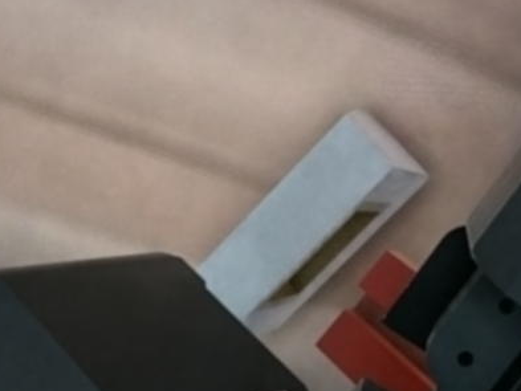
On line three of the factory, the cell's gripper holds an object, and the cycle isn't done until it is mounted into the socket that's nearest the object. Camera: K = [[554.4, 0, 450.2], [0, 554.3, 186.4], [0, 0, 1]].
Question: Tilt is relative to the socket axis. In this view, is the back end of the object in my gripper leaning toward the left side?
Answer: No
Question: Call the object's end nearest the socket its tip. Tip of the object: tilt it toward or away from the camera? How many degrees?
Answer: Toward, 4°
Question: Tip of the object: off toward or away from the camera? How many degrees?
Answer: Away, 4°
